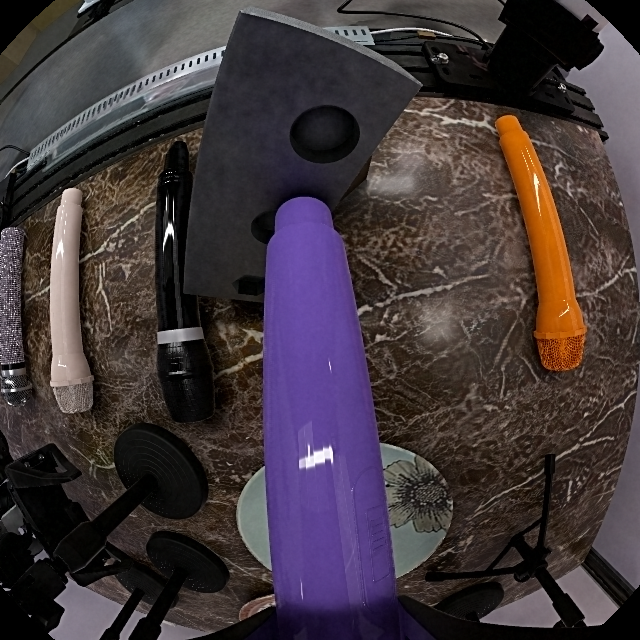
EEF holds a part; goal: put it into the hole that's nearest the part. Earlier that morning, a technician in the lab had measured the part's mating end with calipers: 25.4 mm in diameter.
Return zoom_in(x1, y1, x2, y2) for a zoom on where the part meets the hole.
zoom_in(120, 70, 430, 380)
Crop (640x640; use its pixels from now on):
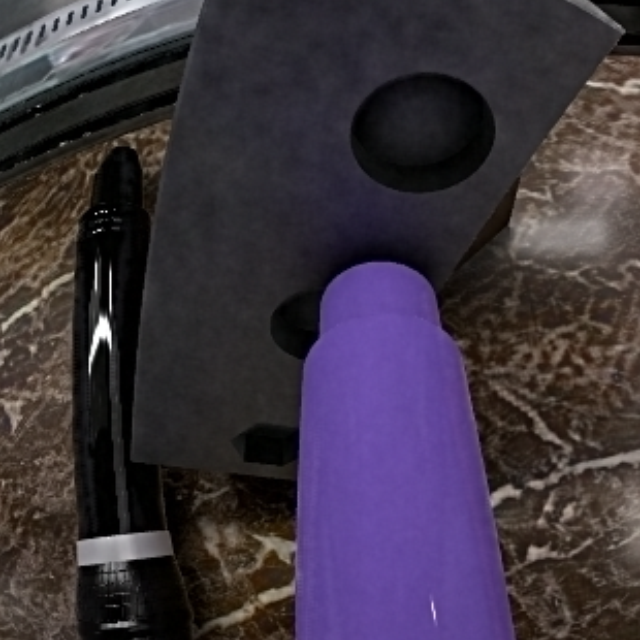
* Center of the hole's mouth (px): (324, 327)
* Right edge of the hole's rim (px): (379, 323)
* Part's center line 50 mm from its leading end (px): (393, 499)
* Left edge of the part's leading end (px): (320, 307)
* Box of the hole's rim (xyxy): [269, 286, 379, 362]
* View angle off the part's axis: 40°
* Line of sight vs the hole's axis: 46°
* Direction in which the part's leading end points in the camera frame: [-0.08, -0.87, 0.49]
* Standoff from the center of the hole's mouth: 4.0 mm
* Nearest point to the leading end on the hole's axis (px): (325, 339)
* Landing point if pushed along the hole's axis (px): (377, 292)
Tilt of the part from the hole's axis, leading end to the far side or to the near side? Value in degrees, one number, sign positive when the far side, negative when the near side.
4
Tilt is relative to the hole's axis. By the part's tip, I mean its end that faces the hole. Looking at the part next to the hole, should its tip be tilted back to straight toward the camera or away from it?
Its tip should be tilted back toward the camera.
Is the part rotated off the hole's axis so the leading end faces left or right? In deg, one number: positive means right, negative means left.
1
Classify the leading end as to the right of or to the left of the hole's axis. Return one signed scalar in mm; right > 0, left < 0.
12.4
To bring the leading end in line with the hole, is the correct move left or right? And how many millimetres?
Left, 12.4 mm
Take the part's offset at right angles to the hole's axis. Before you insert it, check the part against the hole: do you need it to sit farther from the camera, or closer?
Farther
